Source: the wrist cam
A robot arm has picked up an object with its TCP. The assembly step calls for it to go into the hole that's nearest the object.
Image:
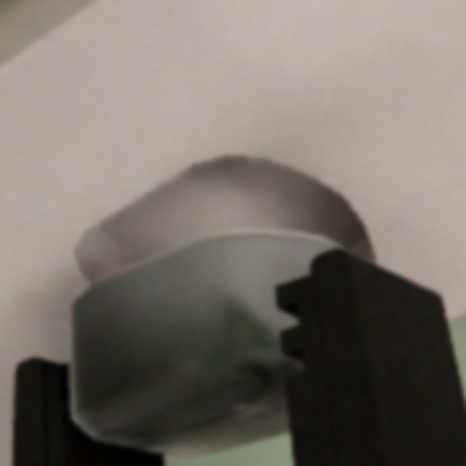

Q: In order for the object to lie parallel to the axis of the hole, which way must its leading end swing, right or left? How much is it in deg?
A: 11° right
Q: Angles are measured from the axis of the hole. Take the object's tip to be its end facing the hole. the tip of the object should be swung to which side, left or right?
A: right
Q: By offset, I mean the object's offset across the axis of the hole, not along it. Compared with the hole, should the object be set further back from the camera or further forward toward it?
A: Further back
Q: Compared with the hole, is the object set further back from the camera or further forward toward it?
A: Further forward
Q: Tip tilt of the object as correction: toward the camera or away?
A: As correction, the tip should be tilted 28° away from the camera.
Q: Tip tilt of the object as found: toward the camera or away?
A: As found, the tip is tilted 28° toward the camera.
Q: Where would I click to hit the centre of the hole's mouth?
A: x=230, y=260
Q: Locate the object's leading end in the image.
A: x=227, y=273
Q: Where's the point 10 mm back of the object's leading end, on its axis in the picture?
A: x=236, y=372
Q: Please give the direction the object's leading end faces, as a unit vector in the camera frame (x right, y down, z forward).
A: [-0.08, -0.90, 0.43]
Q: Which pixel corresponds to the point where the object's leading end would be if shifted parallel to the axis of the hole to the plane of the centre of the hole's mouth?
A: x=231, y=232
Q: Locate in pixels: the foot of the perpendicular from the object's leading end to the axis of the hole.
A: x=225, y=300
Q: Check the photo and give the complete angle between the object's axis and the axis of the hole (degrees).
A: 30
